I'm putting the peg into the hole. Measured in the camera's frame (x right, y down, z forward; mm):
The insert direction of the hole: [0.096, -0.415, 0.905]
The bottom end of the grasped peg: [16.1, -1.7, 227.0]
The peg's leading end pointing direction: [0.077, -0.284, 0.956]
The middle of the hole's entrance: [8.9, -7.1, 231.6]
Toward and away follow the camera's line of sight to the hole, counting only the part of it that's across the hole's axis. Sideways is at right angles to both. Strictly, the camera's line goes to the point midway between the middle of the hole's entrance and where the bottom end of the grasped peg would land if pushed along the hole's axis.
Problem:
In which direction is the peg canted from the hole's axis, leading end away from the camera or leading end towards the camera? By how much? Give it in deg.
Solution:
away, 8.1°
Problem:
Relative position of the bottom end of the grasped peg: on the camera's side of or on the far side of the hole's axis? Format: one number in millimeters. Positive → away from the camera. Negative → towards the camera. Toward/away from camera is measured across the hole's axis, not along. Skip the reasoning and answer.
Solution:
2.3
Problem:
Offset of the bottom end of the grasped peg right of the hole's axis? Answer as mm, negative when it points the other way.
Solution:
8.0
